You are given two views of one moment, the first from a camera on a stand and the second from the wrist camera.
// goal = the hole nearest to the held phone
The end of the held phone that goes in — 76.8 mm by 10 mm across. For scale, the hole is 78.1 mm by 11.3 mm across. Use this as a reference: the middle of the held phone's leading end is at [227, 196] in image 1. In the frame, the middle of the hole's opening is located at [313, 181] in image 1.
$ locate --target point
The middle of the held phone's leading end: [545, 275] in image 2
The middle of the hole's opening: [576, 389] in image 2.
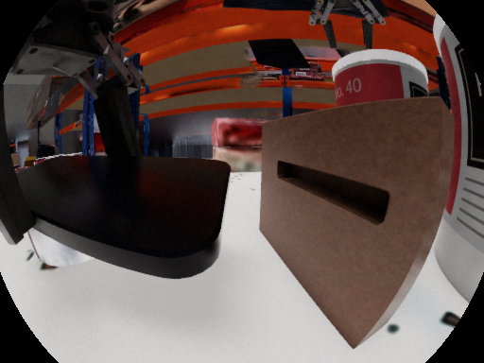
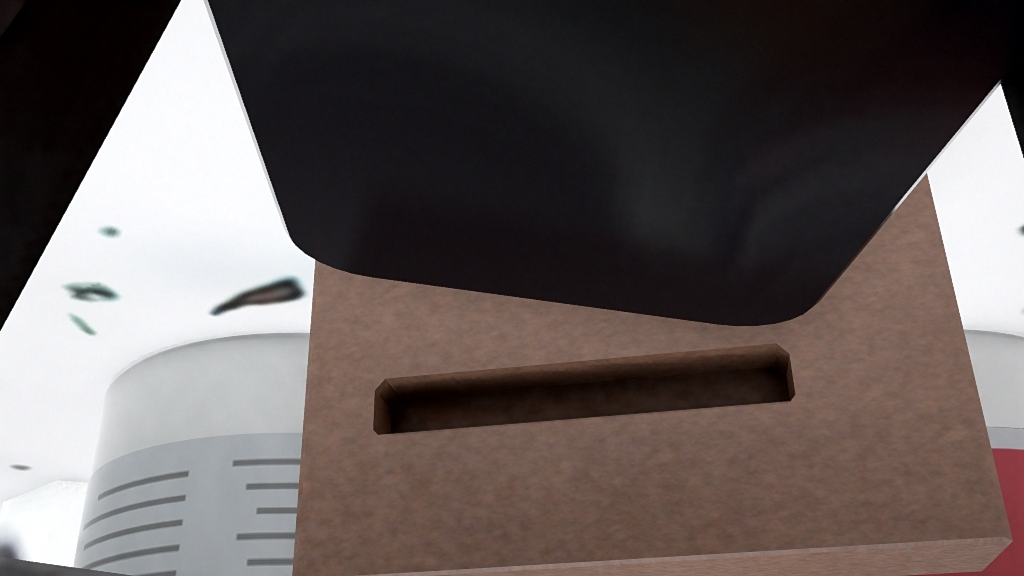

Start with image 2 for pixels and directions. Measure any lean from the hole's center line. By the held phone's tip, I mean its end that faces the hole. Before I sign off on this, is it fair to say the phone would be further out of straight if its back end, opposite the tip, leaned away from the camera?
No
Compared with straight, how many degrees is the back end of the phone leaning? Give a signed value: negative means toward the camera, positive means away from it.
-8°
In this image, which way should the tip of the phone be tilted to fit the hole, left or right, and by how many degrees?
Right, 12 degrees
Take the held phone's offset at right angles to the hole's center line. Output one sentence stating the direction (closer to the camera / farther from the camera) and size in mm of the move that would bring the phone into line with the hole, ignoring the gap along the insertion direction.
Move it 4 mm closer to the camera.
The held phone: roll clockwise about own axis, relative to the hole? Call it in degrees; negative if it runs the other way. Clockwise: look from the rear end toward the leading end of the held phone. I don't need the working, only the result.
9
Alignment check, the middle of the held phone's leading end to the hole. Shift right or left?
left
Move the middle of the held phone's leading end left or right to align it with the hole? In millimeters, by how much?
left, 2 mm
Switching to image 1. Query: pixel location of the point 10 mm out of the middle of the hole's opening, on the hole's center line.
[295, 183]
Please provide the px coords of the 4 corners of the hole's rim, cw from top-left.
[277, 160], [390, 191], [382, 228], [276, 177]
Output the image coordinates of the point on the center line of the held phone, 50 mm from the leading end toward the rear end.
[118, 186]
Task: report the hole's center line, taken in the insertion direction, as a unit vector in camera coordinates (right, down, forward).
[0.97, -0.05, 0.24]
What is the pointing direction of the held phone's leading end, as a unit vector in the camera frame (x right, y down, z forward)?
[1.00, 0.07, 0.03]
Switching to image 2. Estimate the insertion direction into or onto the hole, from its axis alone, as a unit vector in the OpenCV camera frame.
[0.19, 0.44, 0.88]
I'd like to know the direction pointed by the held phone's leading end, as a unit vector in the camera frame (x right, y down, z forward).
[-0.05, 0.39, 0.92]
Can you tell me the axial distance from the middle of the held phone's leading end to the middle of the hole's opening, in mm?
39 mm
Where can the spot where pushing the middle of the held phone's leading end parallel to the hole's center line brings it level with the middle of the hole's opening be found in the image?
[578, 369]
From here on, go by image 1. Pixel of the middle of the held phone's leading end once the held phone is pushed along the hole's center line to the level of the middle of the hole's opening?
[312, 190]
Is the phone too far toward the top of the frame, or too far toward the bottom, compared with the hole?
Too far toward the bottom
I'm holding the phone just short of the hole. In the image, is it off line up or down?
down
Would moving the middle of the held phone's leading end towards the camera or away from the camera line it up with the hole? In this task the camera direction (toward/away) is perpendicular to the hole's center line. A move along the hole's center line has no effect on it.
towards
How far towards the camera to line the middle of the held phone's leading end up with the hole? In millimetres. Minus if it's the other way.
2
